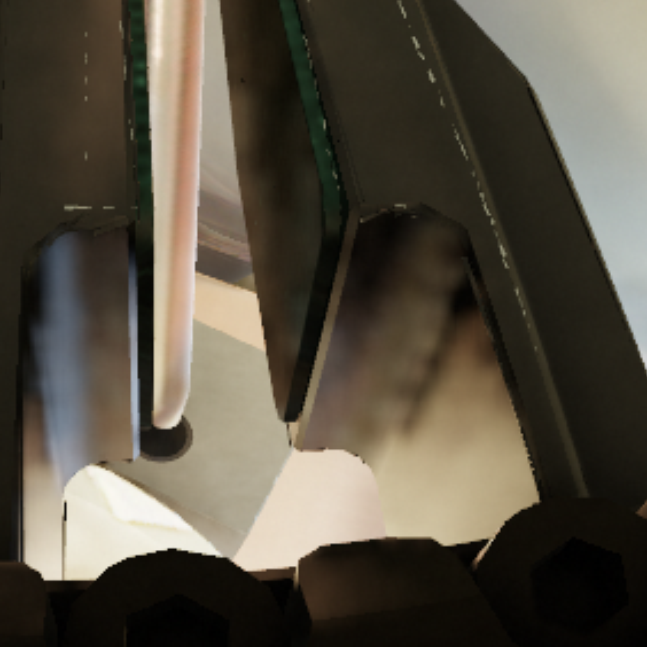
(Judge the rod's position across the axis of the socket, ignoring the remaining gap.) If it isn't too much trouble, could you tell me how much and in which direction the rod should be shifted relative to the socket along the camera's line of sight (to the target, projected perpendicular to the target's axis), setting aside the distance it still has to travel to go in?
2 mm toward the camera
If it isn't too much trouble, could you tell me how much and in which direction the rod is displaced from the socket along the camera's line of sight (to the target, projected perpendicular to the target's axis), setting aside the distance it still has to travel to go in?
2 mm away from the camera
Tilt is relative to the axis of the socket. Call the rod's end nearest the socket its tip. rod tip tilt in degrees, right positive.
9
